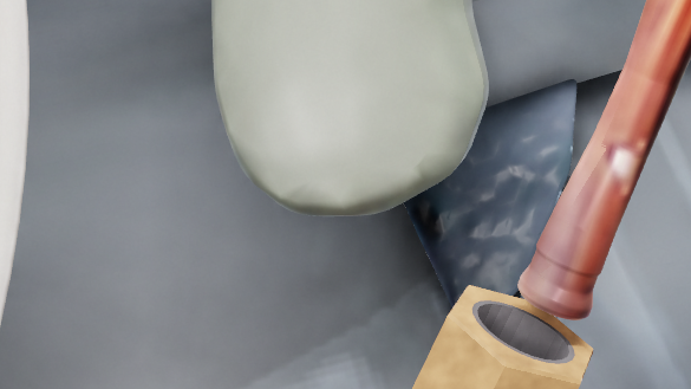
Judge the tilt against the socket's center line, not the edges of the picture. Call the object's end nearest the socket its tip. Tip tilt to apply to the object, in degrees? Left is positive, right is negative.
+4°
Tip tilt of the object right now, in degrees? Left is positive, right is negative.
-4°
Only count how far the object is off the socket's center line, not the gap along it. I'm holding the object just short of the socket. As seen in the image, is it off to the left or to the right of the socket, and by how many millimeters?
To the right, 2 mm
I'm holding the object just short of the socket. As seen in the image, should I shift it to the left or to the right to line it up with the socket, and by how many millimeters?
To the left, 2 mm
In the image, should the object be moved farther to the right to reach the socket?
No
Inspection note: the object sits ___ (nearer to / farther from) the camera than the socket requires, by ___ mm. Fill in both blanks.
Farther from, 4 mm
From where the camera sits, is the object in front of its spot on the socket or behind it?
behind
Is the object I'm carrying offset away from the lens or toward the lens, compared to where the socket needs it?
It's offset away from the lens.
